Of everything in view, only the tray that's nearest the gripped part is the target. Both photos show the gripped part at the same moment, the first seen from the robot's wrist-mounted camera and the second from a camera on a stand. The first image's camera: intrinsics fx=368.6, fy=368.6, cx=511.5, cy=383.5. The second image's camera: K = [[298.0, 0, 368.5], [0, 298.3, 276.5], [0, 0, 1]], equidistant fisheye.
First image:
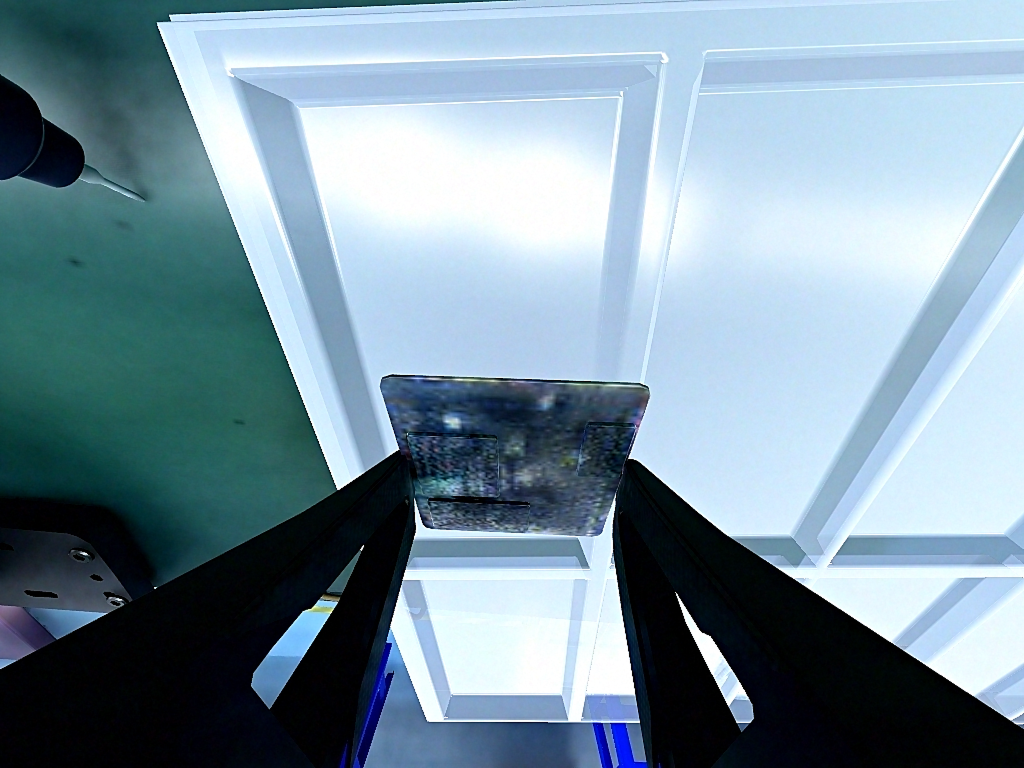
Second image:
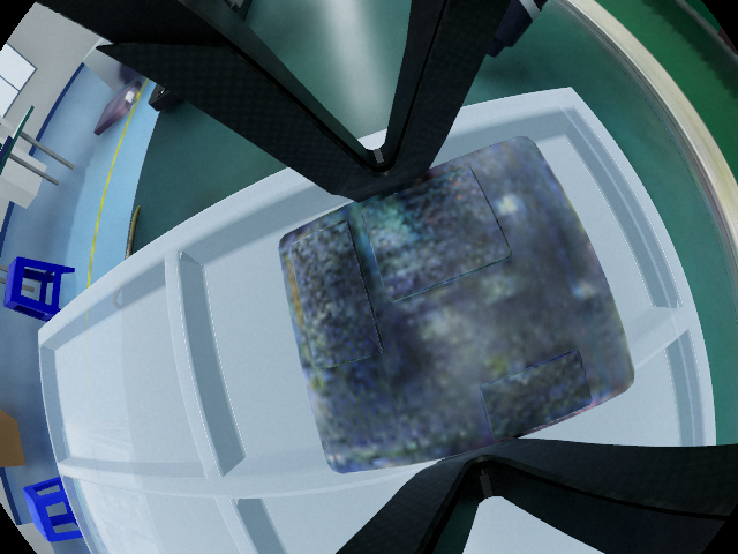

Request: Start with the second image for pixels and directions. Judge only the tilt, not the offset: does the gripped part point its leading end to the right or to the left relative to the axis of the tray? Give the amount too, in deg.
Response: Right, 10°

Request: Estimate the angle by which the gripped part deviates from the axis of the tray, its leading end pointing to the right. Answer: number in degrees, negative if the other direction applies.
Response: +10

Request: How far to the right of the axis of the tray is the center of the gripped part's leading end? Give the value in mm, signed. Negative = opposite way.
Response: +1.7

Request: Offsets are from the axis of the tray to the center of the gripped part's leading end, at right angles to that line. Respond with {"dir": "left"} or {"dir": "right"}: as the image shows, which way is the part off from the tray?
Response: {"dir": "right"}
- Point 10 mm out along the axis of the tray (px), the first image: (474, 432)
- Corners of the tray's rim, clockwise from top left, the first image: (231, 74), (665, 58), (591, 570), (393, 571)
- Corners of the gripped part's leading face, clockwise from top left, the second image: (278, 239), (527, 135), (636, 384), (332, 473)
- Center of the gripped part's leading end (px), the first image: (512, 470)

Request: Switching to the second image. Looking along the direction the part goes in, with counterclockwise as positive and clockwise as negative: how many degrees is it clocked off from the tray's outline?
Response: -2°

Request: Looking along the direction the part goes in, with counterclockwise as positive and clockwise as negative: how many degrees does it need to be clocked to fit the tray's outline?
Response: 2°

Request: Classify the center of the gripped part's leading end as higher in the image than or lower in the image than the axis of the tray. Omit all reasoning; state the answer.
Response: Lower

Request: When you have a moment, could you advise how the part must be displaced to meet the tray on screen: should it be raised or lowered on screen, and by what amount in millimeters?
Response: Raised, 11.6 mm
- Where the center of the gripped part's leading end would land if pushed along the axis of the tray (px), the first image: (513, 417)
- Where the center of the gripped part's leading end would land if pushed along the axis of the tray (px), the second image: (436, 318)
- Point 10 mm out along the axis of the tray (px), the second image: (429, 267)
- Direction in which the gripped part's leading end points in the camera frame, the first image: [0.04, -0.66, 0.75]
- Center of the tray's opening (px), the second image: (428, 277)
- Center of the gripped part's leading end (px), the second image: (442, 305)
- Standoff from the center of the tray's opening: 24.0 mm
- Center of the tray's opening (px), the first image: (477, 413)
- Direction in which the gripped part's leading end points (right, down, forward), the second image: [0.35, 0.21, 0.91]
